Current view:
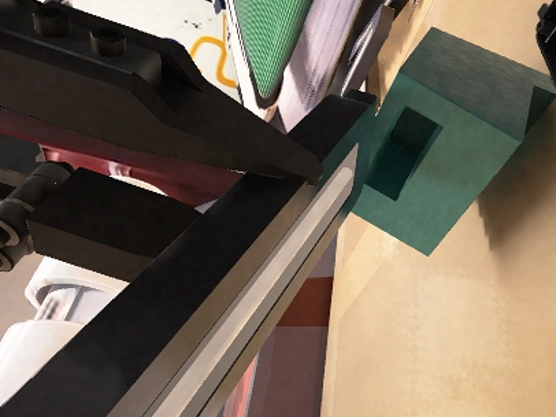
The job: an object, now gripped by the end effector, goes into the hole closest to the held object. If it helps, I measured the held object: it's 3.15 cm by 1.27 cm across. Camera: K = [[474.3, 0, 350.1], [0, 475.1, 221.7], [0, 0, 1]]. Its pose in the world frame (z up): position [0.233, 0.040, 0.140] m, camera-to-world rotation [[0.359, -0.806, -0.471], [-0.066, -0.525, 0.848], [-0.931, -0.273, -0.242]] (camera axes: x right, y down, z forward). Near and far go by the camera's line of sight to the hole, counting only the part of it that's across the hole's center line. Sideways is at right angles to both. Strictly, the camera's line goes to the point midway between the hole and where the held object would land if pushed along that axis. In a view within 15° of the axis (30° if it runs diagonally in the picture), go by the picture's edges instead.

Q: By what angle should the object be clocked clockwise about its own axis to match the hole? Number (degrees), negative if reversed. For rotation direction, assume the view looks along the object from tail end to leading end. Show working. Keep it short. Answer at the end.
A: Across its leading end, its midline runs from (346, 124) to (373, 132)
Matched to the hole, that would run from (347, 121) to (371, 135)
So it's rolled about 17° counterclockwise
=> +17
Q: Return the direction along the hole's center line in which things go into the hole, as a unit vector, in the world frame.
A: [0.27, 0.90, -0.34]
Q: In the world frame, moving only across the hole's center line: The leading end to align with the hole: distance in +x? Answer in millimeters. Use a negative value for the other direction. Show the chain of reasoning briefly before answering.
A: Move right ≈ 14.6 mm, along [-0.15, -0.31, -0.94]
Move away from the camera ≈ 2.4 mm, along [-0.95, 0.31, 0.06]
x: 14.6 × -0.15 + 2.4 × -0.95 = -4.5 mm
=> -4.5
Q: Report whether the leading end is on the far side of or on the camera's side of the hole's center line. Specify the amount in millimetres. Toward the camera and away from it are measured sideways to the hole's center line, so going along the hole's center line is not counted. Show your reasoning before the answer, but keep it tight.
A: Leading end at (359, 128), hole at (399, 156)
Gap along the axis ≈ 2.6 mm
Pushed straight in, it lands at (362, 124)
Its miss has a component of 6.6 px towards the camera
Scale that way ≈ 2.77 px/mm
Offset = 6.6 / 2.77 = 2.4 mm
=> camera's side, 2.4 mm
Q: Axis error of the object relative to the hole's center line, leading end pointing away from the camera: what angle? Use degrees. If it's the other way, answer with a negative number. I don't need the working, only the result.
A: 0
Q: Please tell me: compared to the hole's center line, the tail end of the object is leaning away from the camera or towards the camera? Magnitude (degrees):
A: 0°
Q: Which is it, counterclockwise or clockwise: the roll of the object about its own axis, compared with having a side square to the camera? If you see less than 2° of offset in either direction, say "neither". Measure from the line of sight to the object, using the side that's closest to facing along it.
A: counterclockwise
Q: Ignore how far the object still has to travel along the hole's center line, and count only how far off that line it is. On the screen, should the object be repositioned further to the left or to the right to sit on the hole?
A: It should be repositioned further to the right.
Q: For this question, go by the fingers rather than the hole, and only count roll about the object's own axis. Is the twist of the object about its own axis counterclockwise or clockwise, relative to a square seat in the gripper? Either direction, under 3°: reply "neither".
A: counterclockwise
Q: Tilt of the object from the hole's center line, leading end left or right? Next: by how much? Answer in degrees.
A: right, 1°
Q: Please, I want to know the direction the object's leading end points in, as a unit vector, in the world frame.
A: [0.26, 0.90, -0.36]
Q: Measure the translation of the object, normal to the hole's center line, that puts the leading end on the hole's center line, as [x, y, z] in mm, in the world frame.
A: [-4.5, -3.7, -13.5]
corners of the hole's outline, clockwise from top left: (402, 103), (443, 127), (395, 201), (360, 181)
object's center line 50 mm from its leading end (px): (279, 226)
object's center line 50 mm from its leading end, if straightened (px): (283, 230)
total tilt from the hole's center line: 1°
